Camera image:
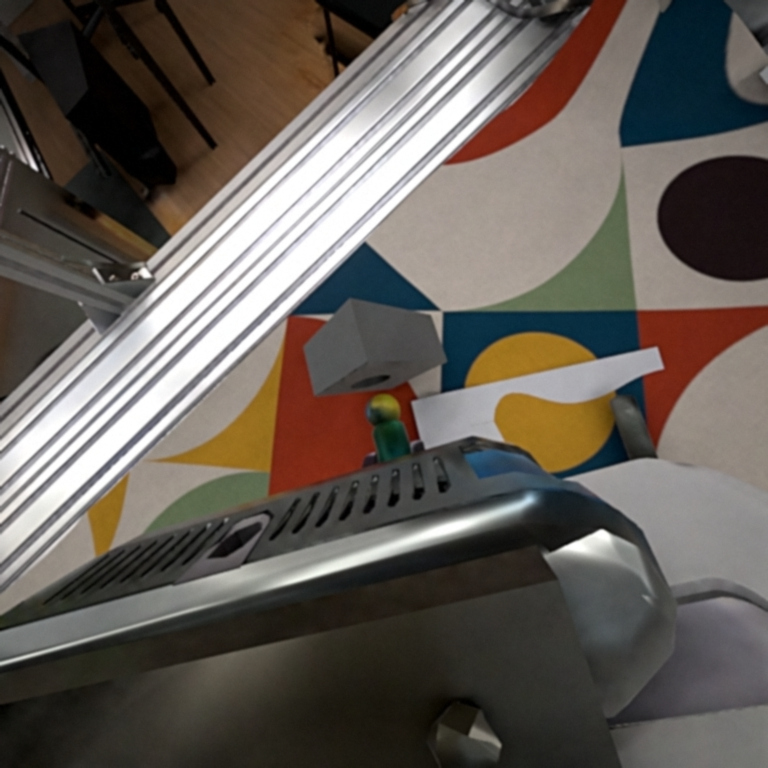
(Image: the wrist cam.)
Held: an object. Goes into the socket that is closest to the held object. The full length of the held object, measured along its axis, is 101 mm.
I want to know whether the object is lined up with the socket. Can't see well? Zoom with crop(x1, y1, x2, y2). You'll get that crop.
crop(310, 350, 430, 470)
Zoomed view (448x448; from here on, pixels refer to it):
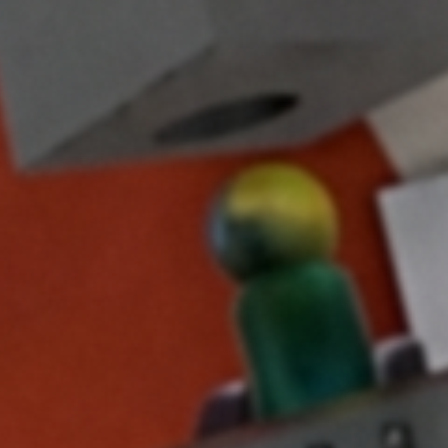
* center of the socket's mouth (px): (226, 120)
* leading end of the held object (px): (253, 169)
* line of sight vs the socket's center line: 77°
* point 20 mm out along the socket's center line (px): (252, 213)
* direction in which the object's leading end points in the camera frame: [-0.28, -0.91, 0.31]
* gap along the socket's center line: 11.3 mm
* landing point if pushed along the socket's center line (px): (239, 117)
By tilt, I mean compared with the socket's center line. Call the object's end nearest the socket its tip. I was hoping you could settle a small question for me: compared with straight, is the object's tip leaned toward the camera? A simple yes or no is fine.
No
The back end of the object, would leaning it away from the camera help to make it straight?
Yes
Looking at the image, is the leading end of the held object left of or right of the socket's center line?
right
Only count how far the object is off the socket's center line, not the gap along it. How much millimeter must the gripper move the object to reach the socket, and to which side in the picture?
2.7 mm to the left
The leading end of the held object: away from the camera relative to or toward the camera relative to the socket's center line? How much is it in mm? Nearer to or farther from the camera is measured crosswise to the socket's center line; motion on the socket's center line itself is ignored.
Unclear from this view: somewhere between 12.0 mm toward and 3.0 mm away. I'd look again from closer, or from another side.
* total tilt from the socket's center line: 7°
